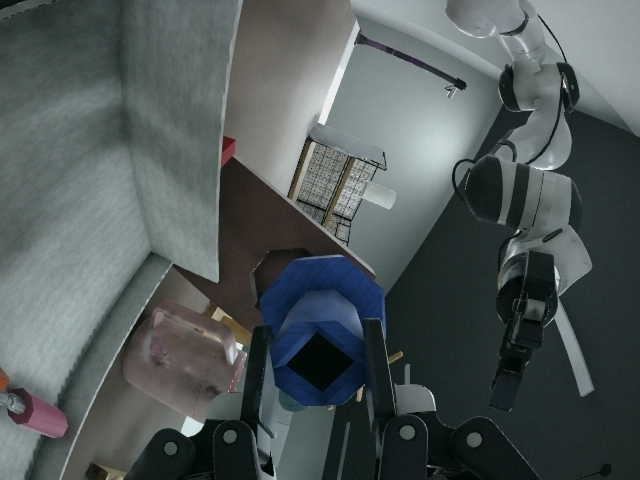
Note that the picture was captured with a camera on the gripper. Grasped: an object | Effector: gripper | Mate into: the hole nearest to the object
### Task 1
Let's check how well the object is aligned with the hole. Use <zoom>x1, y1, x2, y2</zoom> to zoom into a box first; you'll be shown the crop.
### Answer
<zoom>210, 180, 500, 470</zoom>
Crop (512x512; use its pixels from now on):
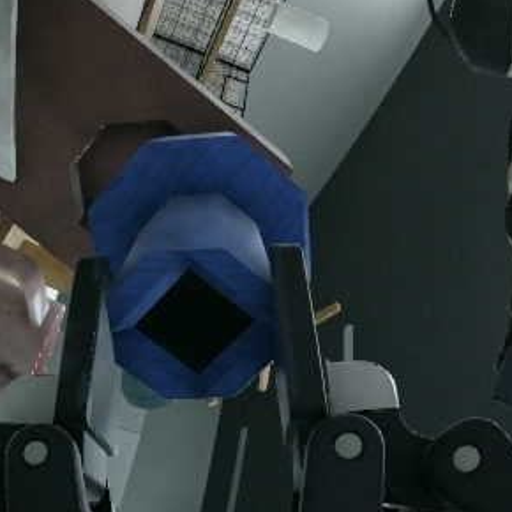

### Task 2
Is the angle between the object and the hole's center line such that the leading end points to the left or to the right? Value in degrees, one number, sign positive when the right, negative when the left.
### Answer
2.0

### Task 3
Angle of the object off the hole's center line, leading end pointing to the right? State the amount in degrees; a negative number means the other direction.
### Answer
2.0

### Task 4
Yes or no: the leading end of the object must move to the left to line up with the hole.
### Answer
Yes

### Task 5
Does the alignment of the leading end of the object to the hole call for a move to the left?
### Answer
Yes

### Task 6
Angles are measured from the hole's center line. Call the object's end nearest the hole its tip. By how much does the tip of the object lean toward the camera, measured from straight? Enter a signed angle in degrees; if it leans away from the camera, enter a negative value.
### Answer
-6.9°

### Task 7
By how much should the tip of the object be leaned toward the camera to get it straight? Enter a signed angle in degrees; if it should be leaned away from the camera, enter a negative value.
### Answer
6.9°

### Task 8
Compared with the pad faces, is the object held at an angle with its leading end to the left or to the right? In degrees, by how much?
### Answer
Right, 0.1°
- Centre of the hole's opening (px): x=142, y=192
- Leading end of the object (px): x=203, y=204
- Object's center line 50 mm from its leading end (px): x=200, y=239
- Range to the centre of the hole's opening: 22.1 cm
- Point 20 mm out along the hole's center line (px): x=136, y=208
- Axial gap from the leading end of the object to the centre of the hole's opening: 10 mm
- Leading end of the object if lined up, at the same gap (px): x=139, y=200
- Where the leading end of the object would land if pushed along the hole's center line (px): x=203, y=196
